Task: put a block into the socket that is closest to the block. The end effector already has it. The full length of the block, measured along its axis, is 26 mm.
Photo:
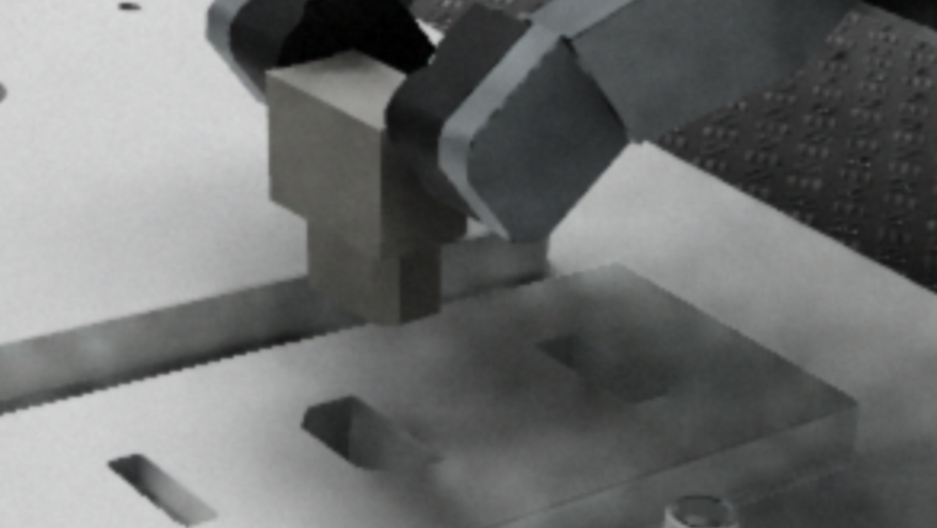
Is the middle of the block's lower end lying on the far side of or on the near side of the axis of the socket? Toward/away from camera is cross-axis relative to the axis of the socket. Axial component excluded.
far side
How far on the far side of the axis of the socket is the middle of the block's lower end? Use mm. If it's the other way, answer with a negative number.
3.3
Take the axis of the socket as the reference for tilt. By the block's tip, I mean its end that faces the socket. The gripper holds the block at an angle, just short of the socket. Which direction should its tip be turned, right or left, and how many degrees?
Left, 4 degrees
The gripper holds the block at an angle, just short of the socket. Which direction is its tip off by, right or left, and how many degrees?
Right, 4 degrees
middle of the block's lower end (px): [368, 295]
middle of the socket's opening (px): [364, 436]
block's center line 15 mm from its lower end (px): [367, 177]
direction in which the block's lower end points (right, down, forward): [-0.09, 0.87, 0.49]
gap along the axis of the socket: 16.9 mm
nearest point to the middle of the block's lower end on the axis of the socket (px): [374, 308]
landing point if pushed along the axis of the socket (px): [359, 422]
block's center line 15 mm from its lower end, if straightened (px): [377, 177]
